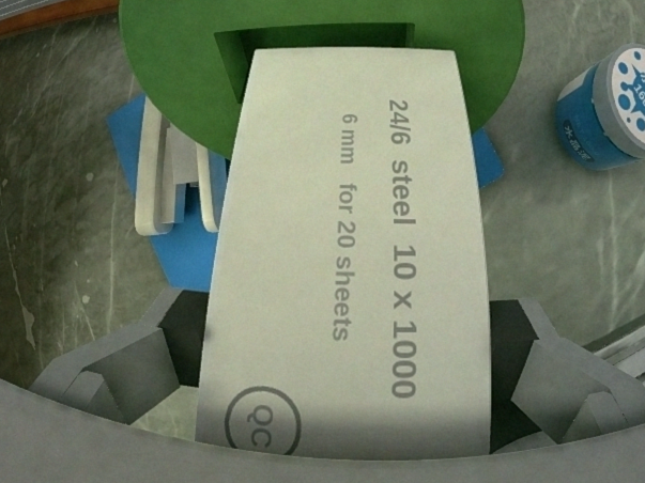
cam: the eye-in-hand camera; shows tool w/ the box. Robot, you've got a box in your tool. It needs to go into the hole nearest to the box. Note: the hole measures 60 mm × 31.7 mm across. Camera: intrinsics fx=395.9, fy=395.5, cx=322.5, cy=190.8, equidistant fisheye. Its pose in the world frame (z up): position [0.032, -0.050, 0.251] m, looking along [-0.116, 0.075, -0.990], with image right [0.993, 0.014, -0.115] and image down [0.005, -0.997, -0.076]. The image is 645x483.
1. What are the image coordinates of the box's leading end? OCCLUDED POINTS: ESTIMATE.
[355, 81]

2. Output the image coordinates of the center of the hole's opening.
[316, 65]

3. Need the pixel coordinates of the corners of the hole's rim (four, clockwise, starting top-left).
[212, 32], [415, 22], [408, 100], [238, 104]

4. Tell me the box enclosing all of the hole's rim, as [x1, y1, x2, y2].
[212, 22, 415, 104]

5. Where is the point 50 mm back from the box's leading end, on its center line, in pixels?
[351, 230]

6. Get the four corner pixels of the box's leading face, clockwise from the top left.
[254, 48], [454, 50], [438, 112], [272, 110]

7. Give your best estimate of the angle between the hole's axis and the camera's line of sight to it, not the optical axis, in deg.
39.7°

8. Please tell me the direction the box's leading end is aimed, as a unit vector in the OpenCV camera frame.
[0.06, -0.90, 0.44]

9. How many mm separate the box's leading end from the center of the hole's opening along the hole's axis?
2.3 mm

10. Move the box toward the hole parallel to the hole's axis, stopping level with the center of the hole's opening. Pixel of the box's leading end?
[355, 76]

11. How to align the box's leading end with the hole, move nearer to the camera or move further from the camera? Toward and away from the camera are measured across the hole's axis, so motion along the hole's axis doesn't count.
Nearer

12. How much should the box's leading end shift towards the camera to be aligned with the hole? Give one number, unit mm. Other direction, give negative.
3.3

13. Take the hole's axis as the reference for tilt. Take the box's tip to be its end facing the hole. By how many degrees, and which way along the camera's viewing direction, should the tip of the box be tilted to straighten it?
6.2° away from the camera

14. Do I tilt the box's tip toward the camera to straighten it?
No.

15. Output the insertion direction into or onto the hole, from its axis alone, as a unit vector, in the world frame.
[0.00, 0.88, -0.47]

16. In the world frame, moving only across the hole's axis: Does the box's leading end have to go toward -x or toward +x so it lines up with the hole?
-x

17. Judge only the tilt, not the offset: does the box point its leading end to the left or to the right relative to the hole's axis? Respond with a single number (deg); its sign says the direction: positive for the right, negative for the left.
-0.8

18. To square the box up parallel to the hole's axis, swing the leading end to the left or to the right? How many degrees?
Right, 0.8°

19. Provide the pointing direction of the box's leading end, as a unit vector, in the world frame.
[0.00, 0.93, -0.37]

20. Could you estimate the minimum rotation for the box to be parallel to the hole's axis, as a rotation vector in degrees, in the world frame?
[-6, 0, 0]

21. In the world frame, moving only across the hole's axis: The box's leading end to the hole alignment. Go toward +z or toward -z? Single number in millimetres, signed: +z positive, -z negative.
4.3

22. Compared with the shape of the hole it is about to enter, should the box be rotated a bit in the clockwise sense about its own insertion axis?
No
